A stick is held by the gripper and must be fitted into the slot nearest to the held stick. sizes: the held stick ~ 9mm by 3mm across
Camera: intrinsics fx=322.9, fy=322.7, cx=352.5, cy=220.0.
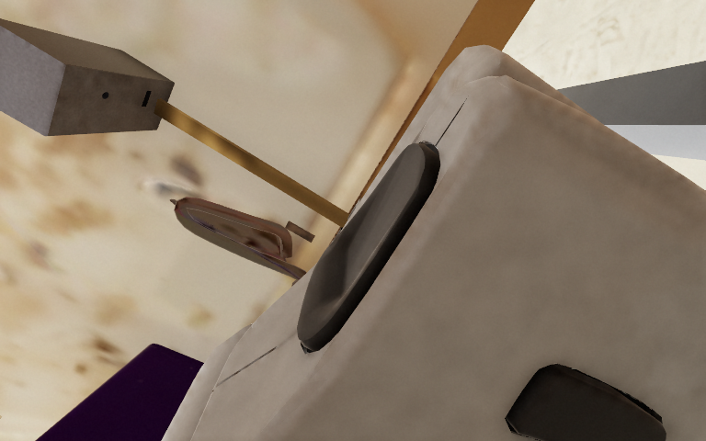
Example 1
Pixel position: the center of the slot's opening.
(146, 98)
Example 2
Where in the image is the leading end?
(157, 105)
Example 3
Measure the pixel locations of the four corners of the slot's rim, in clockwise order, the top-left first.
(147, 90), (151, 91), (146, 106), (141, 106)
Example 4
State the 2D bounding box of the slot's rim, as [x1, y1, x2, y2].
[141, 90, 151, 106]
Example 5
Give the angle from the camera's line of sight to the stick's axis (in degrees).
60
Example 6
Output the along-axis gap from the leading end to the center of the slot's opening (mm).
5.1
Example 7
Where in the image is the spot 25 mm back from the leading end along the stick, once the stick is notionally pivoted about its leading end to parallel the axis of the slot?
(196, 129)
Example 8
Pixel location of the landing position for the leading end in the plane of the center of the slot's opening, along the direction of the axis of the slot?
(149, 101)
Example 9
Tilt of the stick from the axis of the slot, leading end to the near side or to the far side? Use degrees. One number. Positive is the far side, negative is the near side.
1
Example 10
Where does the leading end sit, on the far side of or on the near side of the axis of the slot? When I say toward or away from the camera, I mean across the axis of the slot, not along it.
Far side
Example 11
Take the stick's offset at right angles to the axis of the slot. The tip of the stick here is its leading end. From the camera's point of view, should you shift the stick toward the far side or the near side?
The near side
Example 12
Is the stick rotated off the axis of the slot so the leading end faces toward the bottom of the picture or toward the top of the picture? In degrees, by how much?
0 degrees
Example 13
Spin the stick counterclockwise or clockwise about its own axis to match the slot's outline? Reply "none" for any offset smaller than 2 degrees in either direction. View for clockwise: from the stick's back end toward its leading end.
Clockwise
